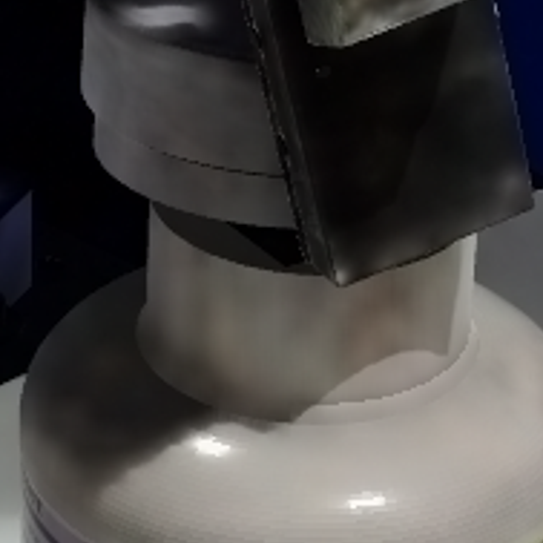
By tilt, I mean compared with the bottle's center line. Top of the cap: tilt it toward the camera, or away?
Toward
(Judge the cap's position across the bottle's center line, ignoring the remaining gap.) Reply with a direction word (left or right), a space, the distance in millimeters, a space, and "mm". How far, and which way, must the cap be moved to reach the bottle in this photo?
right 3.5 mm
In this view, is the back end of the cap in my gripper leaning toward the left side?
No
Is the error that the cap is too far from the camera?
Yes
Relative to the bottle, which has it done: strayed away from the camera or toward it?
away
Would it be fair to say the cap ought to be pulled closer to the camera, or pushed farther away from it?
pulled
